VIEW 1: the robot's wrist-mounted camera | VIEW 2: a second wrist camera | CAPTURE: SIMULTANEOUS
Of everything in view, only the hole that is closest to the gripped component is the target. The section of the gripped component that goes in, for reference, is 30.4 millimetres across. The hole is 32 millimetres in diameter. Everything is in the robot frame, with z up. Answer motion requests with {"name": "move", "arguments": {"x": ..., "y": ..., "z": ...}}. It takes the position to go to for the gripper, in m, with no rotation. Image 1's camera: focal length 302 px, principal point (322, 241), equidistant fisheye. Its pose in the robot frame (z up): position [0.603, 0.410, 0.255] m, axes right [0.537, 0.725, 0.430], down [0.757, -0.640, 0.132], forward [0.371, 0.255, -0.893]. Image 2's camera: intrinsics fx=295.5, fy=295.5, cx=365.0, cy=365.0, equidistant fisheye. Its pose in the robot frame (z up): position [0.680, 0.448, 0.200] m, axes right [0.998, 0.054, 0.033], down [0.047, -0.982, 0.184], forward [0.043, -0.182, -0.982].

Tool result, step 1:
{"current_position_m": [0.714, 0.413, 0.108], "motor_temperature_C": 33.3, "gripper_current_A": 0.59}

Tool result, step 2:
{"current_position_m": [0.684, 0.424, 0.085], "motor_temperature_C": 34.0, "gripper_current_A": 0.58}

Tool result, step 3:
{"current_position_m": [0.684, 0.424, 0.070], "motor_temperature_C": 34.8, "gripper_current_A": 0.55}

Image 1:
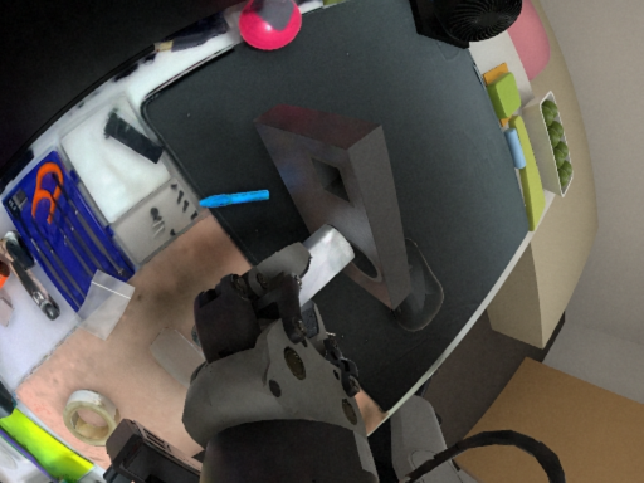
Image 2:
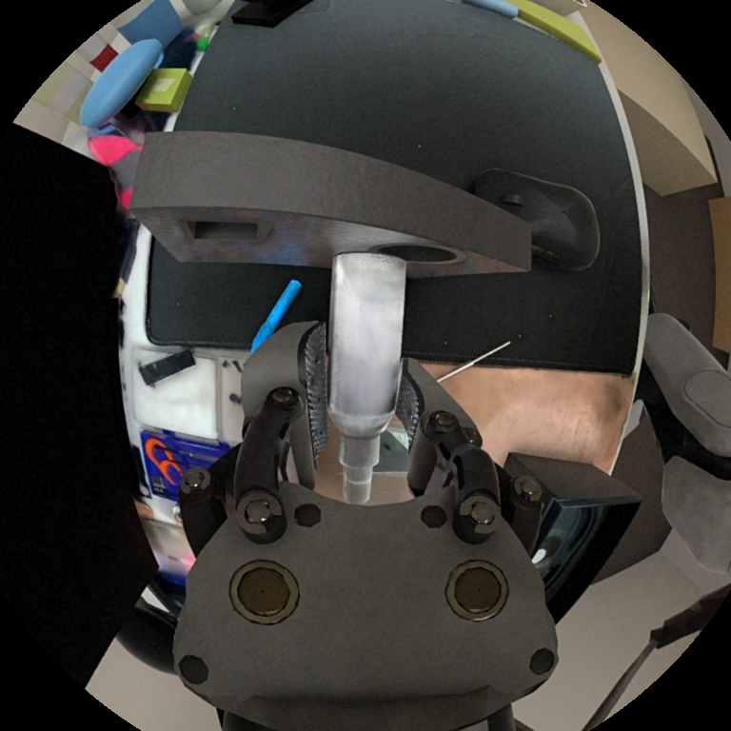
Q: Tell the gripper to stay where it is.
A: {"name": "move", "arguments": {"x": 0.684, "y": 0.424, "z": 0.070}}
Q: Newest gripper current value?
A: 0.55 A
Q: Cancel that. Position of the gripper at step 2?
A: [0.684, 0.424, 0.085]
